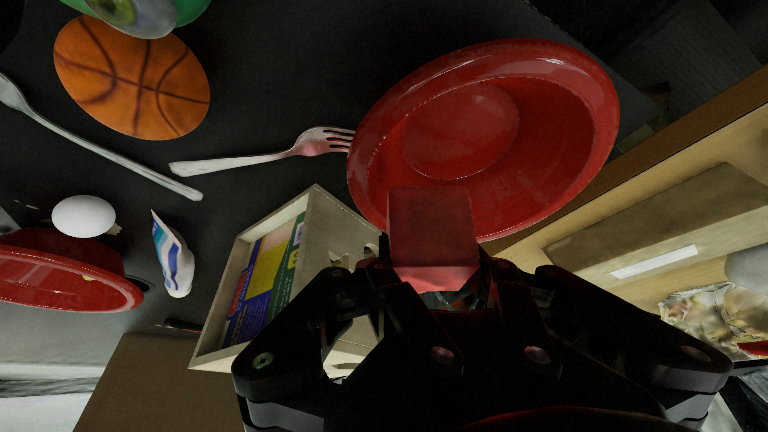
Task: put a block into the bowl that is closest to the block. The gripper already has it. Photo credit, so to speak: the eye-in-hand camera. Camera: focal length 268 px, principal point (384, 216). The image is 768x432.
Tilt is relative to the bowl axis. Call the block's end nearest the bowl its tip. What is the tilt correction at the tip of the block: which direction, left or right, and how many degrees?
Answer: Left, 3°

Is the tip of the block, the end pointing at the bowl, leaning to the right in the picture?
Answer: Yes

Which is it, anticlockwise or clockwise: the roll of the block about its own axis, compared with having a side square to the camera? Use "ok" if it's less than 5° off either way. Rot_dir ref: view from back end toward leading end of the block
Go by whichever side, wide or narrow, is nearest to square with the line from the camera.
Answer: clockwise

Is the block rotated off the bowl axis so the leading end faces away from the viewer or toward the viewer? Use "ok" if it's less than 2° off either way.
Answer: toward

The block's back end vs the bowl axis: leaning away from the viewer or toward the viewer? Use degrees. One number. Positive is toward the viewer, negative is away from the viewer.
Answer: -6

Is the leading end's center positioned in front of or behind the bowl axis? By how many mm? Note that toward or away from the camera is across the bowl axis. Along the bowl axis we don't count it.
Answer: in front, 14.5 mm

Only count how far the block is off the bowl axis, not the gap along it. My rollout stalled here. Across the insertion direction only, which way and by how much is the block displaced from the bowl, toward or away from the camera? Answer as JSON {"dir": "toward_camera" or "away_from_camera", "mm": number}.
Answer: {"dir": "toward_camera", "mm": 14.5}

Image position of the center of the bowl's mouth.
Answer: (472, 183)

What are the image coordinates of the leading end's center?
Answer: (422, 207)

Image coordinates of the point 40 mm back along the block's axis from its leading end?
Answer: (428, 266)

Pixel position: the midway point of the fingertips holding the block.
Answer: (423, 248)

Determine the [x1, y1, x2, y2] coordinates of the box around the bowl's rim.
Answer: [367, 77, 595, 239]

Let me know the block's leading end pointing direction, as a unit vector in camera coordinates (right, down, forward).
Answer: [-0.02, -0.86, 0.51]

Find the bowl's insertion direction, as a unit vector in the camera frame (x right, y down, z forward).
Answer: [-0.04, -0.79, 0.61]

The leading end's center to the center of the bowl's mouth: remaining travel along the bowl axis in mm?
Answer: 21.8 mm

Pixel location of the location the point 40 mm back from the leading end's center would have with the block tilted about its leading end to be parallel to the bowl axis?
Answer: (430, 263)

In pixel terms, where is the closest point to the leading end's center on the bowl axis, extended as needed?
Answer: (480, 207)

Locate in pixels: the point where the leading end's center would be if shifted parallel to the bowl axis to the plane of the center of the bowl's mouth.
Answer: (418, 183)
